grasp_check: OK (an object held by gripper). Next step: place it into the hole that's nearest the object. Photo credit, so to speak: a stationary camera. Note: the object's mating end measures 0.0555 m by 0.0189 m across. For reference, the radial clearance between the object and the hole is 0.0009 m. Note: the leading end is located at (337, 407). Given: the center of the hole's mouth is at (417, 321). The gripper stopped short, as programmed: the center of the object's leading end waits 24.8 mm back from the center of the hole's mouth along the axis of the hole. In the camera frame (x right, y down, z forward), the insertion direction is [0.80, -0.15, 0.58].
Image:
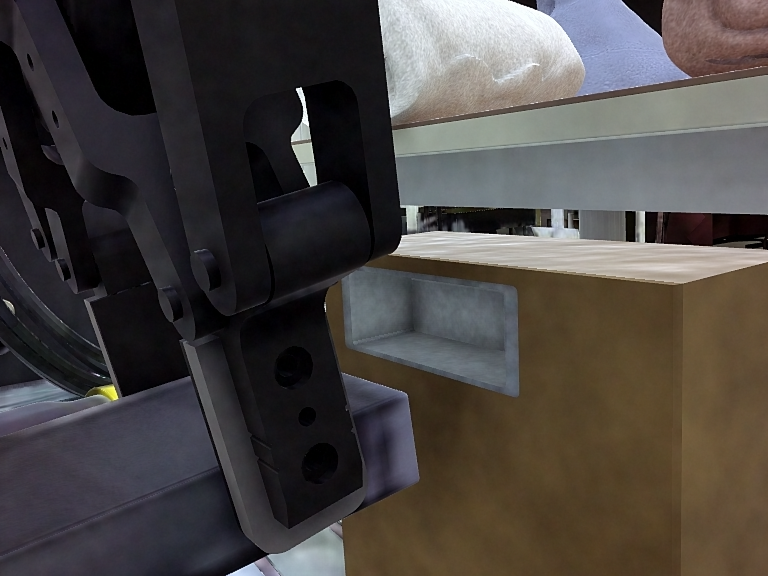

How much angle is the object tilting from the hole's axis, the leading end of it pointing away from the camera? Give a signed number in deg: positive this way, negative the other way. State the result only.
-1.5
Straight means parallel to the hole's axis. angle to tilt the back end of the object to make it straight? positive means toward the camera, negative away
+1.5°
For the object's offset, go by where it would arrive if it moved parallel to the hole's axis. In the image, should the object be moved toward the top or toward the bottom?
Top
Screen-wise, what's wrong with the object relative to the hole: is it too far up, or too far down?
It's too far down on the screen.
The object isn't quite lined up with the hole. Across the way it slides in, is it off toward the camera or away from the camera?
away
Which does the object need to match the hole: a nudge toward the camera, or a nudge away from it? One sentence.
It needs a nudge toward the camera.
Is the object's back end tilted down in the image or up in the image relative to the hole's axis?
Down
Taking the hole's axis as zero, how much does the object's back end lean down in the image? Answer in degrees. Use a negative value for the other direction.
5.6
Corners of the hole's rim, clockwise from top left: (347, 269), (503, 291), (507, 388), (352, 344)
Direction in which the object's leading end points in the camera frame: [0.79, -0.25, 0.57]
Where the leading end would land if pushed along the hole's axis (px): (424, 382)
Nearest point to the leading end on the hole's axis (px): (329, 341)
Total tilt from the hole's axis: 5.8°
